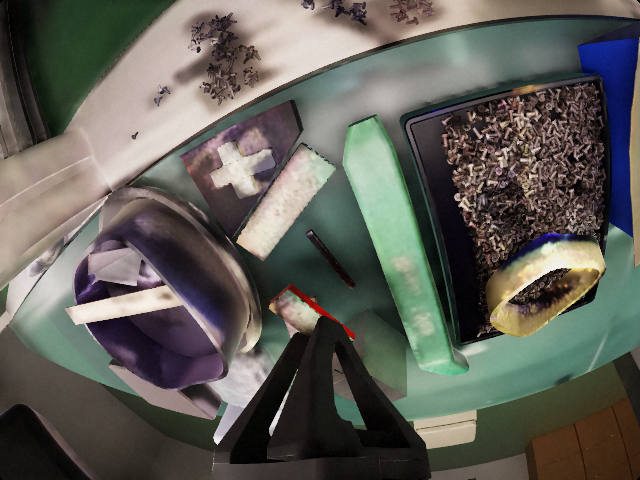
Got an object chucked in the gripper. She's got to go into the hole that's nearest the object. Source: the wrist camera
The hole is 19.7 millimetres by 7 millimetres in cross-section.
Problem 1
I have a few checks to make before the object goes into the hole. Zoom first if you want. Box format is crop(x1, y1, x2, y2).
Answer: crop(240, 260, 420, 440)
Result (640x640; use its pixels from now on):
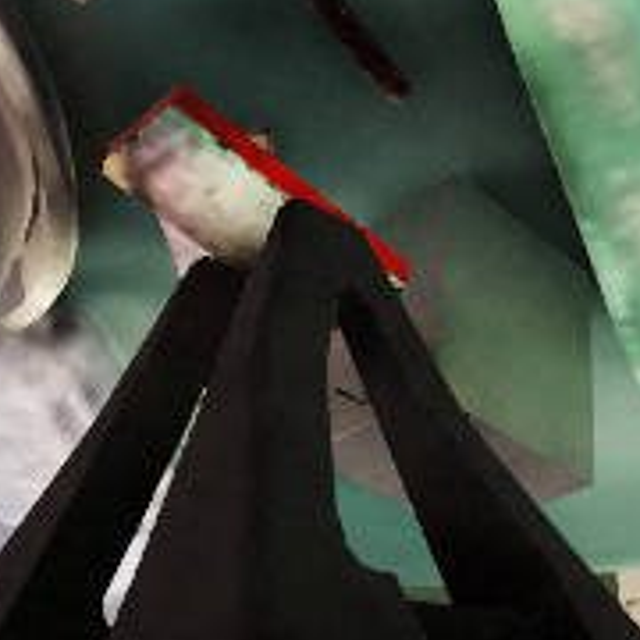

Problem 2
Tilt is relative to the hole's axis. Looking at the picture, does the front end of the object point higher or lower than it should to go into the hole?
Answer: lower

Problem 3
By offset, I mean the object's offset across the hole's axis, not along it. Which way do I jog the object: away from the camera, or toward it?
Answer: away

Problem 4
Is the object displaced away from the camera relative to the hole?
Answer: No

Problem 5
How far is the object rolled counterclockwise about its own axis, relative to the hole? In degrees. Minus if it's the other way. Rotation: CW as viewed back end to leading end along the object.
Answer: 3

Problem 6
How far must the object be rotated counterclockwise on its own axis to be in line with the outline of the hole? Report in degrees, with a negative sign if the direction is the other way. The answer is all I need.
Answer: -3

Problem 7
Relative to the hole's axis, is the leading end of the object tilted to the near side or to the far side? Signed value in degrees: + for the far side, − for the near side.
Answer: 1

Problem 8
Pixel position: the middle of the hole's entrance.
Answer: [371, 385]

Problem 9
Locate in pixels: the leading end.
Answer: [367, 301]

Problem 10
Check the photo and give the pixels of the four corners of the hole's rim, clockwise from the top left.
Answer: [334, 387], [416, 347], [412, 383], [328, 421]

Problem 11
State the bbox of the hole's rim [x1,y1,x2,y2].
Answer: [328, 347, 416, 421]

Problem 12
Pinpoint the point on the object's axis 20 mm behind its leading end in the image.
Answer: [275, 233]

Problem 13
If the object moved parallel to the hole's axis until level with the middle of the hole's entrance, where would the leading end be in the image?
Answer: [414, 332]

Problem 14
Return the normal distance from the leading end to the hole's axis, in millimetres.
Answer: 11.4 mm
